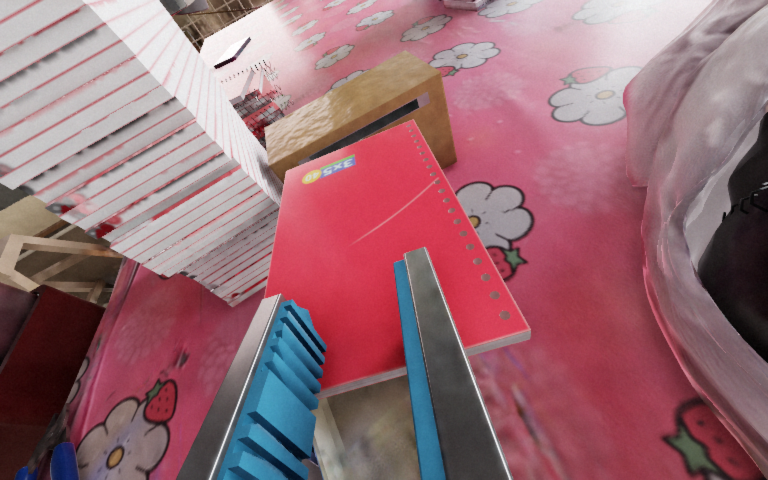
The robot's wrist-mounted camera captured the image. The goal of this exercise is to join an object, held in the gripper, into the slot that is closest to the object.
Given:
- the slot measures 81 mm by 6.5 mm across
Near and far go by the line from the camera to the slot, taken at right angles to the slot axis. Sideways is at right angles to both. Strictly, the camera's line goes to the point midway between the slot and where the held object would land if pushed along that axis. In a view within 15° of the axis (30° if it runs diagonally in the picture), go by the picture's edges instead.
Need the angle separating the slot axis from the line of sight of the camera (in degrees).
28.2°
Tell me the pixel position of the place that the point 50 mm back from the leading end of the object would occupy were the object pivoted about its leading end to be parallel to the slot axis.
(375, 199)
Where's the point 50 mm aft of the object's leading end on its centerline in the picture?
(356, 201)
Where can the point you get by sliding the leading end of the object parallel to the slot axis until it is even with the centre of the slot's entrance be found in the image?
(339, 131)
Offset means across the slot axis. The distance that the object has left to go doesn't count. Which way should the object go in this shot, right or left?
It should go right.
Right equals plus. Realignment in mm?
13.4 mm
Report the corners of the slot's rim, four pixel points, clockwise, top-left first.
(308, 157), (416, 98), (419, 107), (313, 164)
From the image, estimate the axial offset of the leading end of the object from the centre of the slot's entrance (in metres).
0.0267 m
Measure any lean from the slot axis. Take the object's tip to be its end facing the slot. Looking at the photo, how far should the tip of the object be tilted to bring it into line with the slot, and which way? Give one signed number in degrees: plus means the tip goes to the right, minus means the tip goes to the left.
-9.2°
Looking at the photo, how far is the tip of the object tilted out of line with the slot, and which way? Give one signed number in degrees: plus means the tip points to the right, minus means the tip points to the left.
9.2°
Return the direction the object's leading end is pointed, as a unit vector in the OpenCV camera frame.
[-0.15, -0.70, 0.70]
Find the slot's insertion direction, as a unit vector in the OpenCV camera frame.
[-0.32, -0.67, 0.67]
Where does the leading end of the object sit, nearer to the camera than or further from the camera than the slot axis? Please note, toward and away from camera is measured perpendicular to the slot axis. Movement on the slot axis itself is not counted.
Nearer
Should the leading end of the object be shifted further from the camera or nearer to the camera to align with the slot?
Further
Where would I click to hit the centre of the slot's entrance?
(364, 132)
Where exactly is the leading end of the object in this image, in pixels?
(349, 150)
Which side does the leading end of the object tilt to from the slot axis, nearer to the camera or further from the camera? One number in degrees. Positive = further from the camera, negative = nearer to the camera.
4.8
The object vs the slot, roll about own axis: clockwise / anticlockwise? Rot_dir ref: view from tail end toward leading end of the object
Clockwise
